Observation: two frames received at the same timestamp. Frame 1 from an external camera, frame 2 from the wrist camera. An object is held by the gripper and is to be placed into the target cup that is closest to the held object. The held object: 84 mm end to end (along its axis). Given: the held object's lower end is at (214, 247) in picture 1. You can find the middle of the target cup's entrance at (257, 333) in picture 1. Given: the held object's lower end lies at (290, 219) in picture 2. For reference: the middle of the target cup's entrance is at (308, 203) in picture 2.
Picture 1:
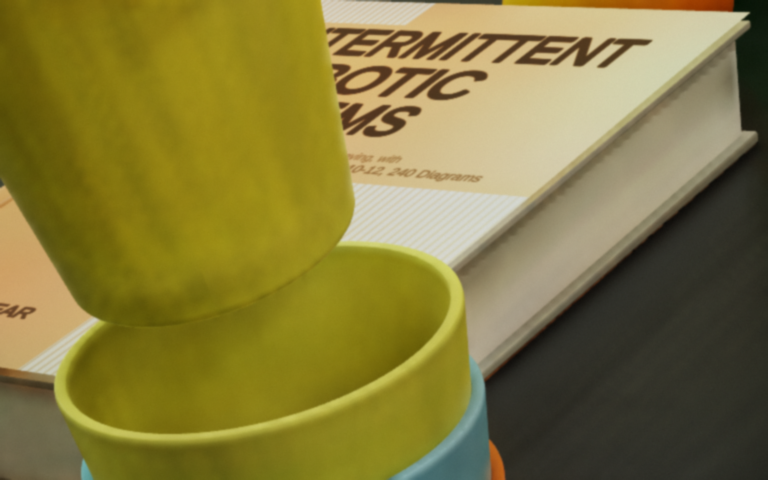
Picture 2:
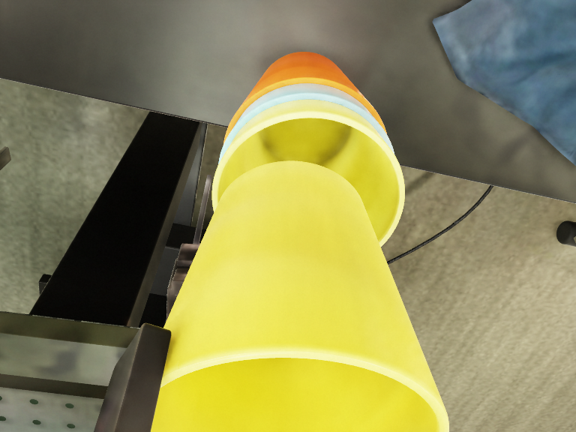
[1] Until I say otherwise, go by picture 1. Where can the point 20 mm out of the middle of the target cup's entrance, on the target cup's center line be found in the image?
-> (231, 237)
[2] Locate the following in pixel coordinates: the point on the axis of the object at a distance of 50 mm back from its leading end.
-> (127, 13)
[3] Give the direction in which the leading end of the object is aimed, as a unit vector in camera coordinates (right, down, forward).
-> [0.28, 0.83, 0.47]
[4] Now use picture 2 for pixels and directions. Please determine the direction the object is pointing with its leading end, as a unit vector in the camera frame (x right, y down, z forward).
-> [0.01, -0.65, 0.76]
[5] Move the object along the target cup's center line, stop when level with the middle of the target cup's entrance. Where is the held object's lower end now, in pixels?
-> (290, 197)
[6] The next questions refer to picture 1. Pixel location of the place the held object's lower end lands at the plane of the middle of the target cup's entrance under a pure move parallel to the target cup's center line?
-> (235, 324)
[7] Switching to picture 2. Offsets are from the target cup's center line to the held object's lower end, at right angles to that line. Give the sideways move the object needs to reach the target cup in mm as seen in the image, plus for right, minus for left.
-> +7 mm
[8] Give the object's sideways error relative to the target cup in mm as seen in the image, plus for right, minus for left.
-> -7 mm
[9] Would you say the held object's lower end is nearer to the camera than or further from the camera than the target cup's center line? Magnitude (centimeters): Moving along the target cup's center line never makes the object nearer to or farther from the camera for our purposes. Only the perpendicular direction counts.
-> Nearer, 0.3 cm
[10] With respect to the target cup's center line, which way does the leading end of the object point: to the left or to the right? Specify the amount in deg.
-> Right, 1 degree
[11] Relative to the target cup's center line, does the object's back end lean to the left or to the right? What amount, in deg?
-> Left, 1 degree
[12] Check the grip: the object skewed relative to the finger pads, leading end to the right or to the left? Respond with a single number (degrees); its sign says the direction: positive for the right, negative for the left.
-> 0
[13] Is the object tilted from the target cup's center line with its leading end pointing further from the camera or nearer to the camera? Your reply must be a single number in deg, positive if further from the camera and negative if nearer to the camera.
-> -7
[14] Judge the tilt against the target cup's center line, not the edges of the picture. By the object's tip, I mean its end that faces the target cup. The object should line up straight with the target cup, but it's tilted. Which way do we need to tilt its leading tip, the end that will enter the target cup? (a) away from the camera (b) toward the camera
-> a
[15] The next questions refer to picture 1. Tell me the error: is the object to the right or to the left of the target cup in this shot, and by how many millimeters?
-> To the left, 4 millimeters
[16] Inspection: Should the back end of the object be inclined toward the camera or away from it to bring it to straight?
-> The back end should be inclined 5° away from the camera.
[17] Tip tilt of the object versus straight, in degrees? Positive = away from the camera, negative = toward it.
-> +5°
